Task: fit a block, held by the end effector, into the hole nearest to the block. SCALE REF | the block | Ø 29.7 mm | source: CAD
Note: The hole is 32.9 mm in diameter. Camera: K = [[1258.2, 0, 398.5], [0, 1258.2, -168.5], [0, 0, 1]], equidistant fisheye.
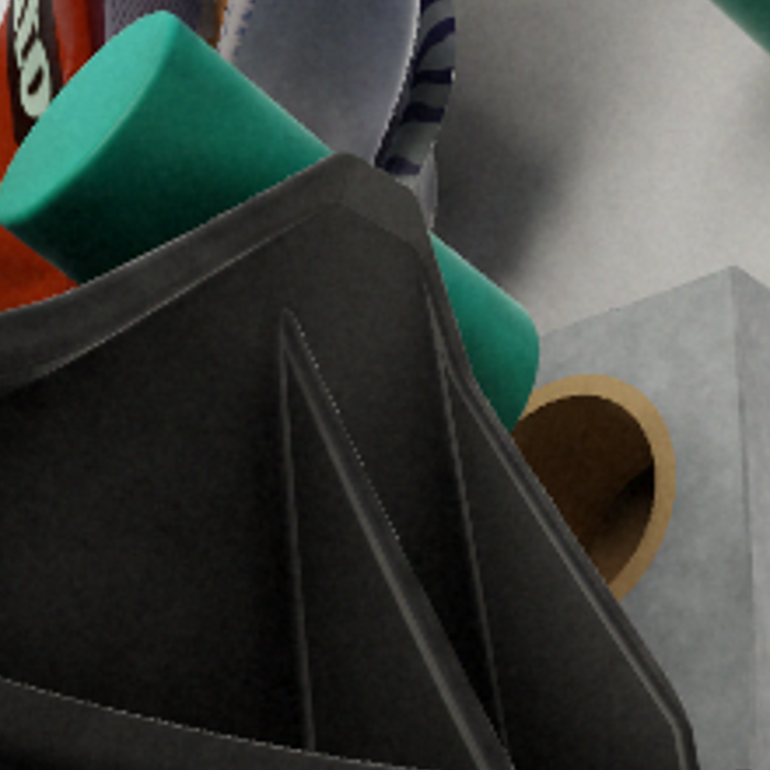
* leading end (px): (451, 399)
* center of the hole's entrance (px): (556, 503)
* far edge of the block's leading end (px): (391, 376)
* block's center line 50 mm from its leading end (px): (145, 169)
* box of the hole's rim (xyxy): [467, 394, 655, 614]
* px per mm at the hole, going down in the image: 7.0
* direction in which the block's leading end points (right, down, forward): [0.68, 0.68, 0.27]
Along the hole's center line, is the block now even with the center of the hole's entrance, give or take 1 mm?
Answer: no
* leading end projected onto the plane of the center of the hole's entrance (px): (582, 459)
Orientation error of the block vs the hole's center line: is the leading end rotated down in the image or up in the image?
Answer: down
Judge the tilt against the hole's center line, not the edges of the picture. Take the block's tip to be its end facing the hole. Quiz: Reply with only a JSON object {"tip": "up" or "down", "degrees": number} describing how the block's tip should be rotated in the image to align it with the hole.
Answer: {"tip": "up", "degrees": 8}
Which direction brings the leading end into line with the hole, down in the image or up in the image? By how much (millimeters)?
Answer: down, 7 mm
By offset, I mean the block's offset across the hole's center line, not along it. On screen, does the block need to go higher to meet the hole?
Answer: No
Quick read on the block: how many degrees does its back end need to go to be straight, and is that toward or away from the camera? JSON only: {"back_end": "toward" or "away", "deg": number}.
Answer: {"back_end": "toward", "deg": 7}
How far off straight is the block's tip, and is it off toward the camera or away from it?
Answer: 7°, toward the camera
